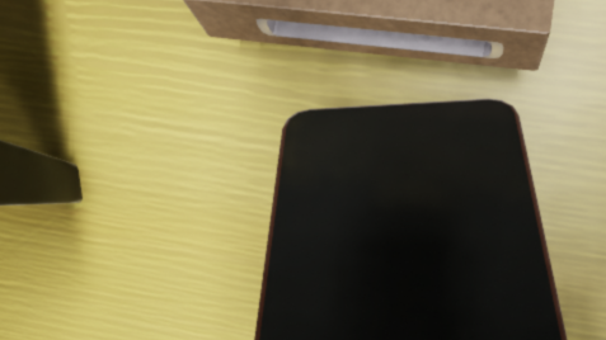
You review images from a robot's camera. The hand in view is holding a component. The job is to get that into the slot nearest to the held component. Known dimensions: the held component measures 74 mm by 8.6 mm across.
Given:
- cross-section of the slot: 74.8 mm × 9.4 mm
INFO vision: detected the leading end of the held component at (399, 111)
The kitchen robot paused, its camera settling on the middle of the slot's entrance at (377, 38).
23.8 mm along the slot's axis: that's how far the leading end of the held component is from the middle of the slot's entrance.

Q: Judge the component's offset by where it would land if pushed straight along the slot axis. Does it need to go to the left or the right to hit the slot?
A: left

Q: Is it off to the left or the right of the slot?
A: right
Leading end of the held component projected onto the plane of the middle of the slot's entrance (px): (410, 43)
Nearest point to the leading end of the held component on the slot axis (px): (364, 105)
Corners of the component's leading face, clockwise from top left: (295, 107), (503, 95), (500, 114), (300, 126)
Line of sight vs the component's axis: 41°
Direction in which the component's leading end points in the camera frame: [0.00, -0.80, 0.59]

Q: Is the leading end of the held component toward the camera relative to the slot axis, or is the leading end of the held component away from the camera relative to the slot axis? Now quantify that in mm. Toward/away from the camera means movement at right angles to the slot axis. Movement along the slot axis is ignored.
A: Toward, 1.0 mm
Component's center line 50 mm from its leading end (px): (403, 234)

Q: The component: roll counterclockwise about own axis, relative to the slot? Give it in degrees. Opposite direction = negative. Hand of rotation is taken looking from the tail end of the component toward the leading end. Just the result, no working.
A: 0

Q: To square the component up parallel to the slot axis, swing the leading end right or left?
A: Right

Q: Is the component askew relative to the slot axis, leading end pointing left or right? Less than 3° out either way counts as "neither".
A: Left

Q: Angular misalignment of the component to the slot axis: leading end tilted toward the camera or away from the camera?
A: Away
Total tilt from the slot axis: 28°
